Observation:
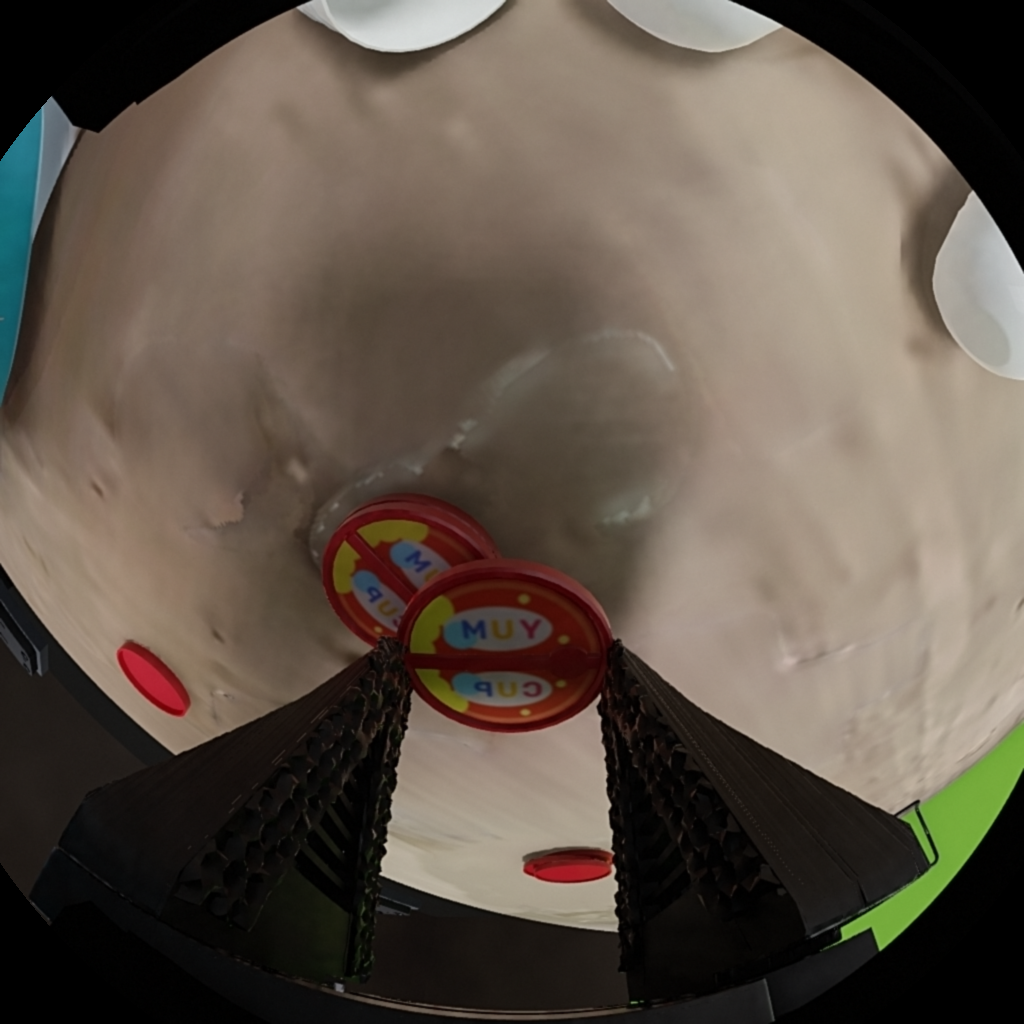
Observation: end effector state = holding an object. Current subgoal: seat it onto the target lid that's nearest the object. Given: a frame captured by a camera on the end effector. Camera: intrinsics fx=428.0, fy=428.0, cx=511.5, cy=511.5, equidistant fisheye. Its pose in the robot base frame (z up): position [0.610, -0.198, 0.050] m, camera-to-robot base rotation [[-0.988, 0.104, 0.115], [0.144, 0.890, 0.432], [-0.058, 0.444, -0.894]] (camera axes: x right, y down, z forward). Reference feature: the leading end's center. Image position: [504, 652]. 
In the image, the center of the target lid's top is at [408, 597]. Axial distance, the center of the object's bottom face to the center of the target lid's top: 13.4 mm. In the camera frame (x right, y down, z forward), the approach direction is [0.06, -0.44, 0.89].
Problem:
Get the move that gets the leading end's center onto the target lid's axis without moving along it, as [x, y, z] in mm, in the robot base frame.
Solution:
[25.1, -8.3, 0.0]
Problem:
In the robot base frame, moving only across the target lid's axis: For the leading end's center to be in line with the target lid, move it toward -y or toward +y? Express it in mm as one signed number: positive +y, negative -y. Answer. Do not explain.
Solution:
-8
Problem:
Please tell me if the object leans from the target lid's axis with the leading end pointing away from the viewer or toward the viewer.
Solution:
Away
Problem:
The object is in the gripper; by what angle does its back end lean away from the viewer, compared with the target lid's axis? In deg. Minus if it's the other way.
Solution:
-5
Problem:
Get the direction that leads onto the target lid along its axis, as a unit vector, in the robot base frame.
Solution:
[0.00, 0.00, -1.00]
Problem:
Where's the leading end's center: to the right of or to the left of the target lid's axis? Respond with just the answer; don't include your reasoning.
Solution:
Right
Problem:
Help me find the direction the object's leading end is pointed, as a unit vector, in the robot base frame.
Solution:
[0.02, 0.09, -1.00]
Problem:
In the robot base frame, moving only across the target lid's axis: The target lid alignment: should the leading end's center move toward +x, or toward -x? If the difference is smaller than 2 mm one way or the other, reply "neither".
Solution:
+x
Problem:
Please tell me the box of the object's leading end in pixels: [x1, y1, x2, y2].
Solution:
[400, 558, 612, 722]
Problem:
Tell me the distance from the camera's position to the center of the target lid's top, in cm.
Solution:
11.2 cm
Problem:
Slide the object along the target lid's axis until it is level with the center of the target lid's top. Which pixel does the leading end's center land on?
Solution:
[508, 616]
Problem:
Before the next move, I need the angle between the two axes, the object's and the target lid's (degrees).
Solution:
5
